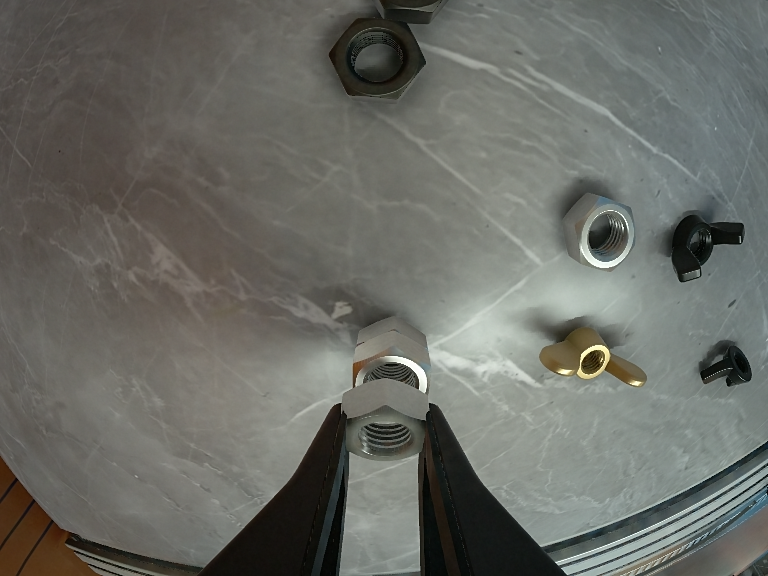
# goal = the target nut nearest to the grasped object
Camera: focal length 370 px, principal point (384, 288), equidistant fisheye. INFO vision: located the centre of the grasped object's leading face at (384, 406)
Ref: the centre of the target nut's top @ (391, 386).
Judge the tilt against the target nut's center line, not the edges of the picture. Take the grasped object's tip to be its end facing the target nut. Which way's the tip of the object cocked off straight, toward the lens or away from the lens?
Toward
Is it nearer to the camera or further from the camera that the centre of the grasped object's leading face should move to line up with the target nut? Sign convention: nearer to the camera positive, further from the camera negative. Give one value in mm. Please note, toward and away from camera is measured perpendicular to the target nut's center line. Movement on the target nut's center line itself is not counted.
+2.5
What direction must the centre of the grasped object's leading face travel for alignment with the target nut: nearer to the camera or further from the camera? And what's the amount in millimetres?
2.5 mm nearer
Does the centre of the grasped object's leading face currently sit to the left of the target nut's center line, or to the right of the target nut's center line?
left
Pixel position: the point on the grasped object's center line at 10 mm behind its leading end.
(384, 434)
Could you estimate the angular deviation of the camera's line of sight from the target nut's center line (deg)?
36.2
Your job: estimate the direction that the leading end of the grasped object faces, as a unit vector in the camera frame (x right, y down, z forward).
[0.01, -0.53, 0.85]
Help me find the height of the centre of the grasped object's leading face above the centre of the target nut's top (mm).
6.6
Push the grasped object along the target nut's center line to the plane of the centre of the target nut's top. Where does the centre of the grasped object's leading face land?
(385, 392)
